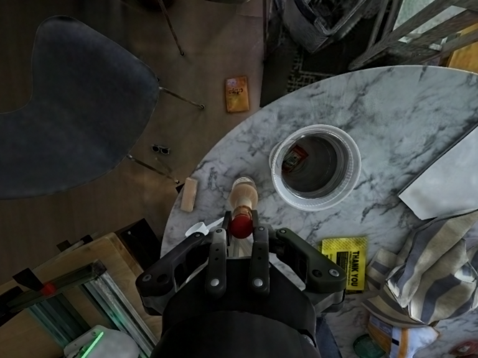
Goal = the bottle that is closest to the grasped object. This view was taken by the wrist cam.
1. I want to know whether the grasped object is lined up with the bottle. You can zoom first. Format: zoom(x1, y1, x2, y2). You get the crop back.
zoom(180, 180, 280, 280)
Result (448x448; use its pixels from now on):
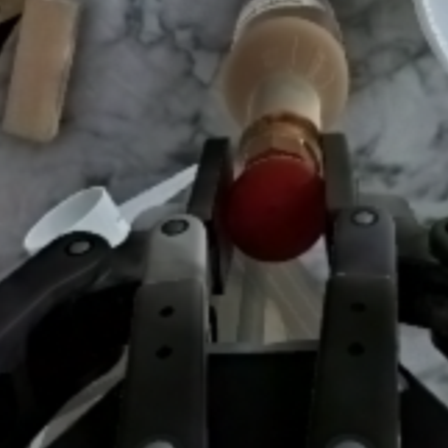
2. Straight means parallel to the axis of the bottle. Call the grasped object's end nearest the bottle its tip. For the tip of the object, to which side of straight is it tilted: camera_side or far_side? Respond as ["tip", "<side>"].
["tip", "far_side"]
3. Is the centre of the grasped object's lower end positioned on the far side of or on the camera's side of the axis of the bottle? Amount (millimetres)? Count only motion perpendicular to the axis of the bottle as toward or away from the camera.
1 mm to the camera's side
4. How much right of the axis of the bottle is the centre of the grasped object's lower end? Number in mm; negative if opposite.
1
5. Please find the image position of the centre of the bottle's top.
(276, 183)
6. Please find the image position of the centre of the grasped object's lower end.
(277, 204)
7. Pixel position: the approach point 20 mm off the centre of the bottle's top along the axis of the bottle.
(274, 222)
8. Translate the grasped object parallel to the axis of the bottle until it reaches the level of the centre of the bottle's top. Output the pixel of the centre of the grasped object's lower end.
(278, 180)
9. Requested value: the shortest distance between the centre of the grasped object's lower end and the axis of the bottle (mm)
1
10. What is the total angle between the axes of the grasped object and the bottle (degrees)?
22.3
